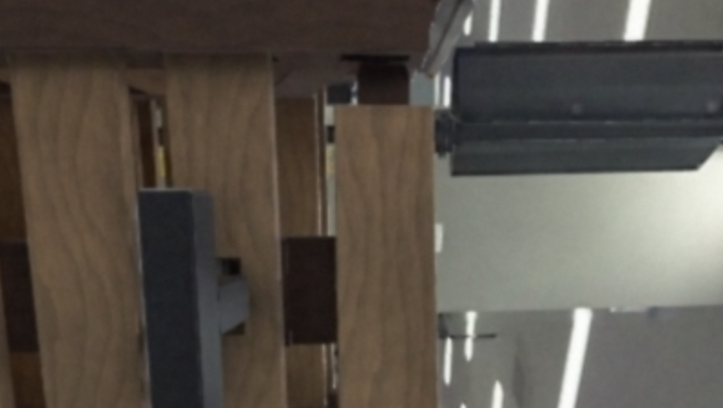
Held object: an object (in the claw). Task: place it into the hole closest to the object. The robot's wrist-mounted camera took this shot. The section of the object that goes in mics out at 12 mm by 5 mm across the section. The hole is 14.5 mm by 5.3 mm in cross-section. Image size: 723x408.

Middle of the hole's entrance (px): (373, 58)
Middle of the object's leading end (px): (382, 66)
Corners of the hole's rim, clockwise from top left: (339, 54), (407, 55), (405, 61), (341, 60)
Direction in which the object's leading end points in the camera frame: [-0.02, -1.00, 0.02]
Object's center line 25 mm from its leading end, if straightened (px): (384, 178)
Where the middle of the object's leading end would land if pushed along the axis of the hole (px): (382, 63)
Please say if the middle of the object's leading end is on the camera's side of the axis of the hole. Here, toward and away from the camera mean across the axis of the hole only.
No
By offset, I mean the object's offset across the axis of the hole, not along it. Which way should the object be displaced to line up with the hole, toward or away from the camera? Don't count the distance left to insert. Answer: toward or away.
toward
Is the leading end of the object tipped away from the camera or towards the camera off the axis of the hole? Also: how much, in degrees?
11° away
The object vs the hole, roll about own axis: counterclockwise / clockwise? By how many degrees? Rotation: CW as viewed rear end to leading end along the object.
0°
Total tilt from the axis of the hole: 11°
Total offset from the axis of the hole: 5.7 mm
